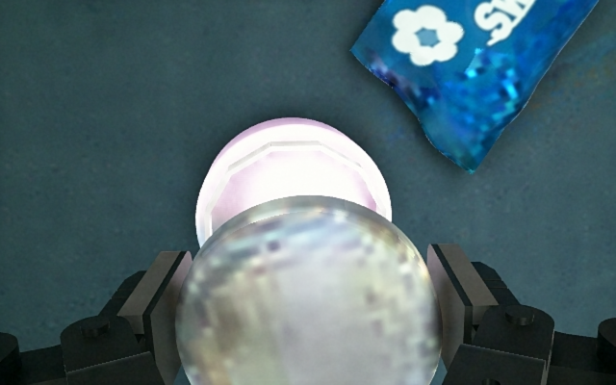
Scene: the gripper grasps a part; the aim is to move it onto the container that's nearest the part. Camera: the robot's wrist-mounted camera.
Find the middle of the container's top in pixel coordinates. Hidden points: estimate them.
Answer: (296, 235)
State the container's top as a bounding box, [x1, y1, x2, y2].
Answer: [203, 145, 386, 319]
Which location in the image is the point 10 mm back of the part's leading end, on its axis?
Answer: (309, 338)
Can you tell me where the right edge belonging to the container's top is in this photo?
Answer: (387, 215)
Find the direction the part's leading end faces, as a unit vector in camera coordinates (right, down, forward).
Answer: [0.00, -0.29, 0.96]
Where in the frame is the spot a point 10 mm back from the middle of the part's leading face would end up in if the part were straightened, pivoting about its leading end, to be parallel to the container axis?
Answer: (313, 337)
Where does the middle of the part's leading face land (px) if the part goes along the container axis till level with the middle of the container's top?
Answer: (297, 260)
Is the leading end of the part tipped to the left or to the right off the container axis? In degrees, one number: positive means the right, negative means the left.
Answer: 6
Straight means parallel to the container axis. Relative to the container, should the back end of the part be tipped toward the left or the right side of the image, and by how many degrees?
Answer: Toward the right side, 6 degrees
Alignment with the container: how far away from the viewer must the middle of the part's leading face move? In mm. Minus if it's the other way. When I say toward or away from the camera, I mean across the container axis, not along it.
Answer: -7.4
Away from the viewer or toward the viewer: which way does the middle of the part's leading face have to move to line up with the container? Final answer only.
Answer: toward
